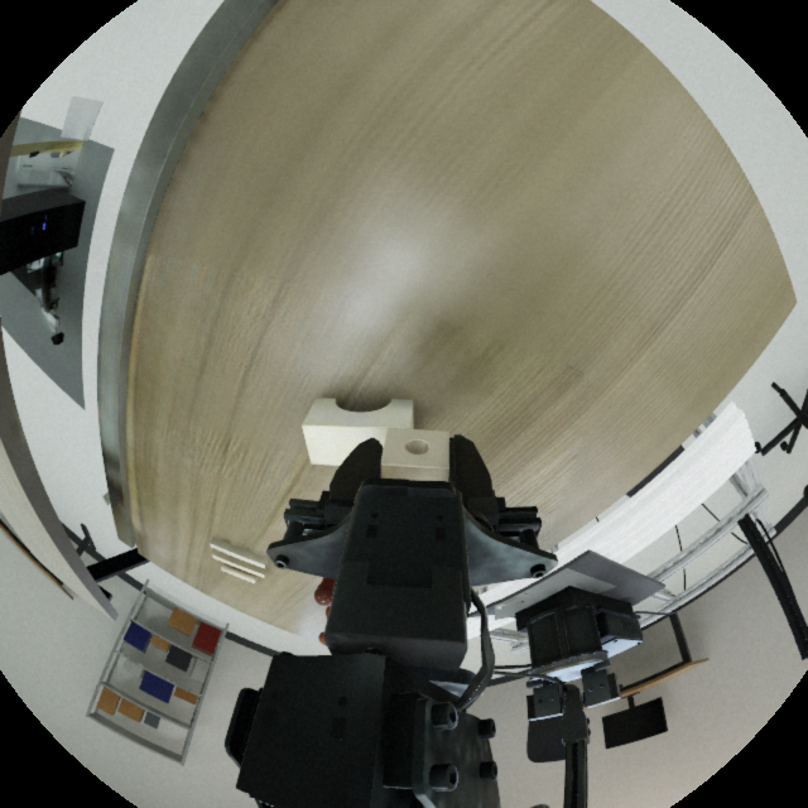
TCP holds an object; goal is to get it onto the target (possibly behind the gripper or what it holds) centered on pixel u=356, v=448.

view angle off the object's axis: 37 degrees
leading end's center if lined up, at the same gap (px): (353, 461)
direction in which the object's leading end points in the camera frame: [0.07, -0.48, 0.87]
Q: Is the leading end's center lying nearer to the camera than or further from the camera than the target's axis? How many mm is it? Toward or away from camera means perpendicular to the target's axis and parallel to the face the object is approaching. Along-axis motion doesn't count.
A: 14.9 mm nearer
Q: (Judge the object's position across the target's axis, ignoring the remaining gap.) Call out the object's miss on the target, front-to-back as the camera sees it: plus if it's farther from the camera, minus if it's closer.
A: -14.9 mm
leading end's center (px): (416, 451)
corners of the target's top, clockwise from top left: (301, 424), (410, 428), (411, 469), (311, 464)
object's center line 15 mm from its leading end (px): (415, 470)
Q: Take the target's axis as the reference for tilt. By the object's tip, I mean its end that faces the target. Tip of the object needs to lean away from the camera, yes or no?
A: No
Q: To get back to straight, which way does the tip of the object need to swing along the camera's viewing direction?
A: Toward the camera
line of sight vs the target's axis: 42 degrees
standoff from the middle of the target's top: 11.2 mm
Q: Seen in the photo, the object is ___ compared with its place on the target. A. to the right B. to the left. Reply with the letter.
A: A
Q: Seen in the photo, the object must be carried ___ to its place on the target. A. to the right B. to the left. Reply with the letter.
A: B
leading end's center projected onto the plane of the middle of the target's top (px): (417, 438)
